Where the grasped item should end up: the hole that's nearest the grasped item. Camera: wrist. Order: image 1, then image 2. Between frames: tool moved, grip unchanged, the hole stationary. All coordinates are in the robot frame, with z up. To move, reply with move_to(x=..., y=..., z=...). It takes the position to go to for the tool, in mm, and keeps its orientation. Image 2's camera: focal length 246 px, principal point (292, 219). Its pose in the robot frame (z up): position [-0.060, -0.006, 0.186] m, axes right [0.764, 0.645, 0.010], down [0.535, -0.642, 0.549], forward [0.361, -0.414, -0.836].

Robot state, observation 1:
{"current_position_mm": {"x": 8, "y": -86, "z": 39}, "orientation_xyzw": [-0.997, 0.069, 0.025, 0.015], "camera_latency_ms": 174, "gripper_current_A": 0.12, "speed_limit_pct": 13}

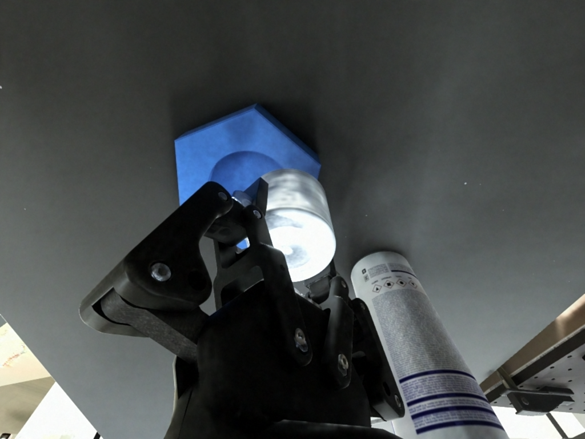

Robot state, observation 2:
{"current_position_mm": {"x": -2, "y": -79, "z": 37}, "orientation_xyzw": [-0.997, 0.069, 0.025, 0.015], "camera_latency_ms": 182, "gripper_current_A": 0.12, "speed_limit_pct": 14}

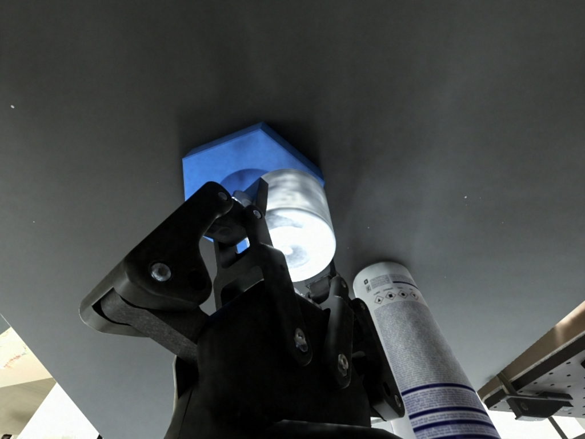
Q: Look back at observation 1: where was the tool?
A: {"x": 8, "y": -86, "z": 39}
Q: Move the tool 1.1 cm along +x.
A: move_to(x=9, y=-79, z=37)
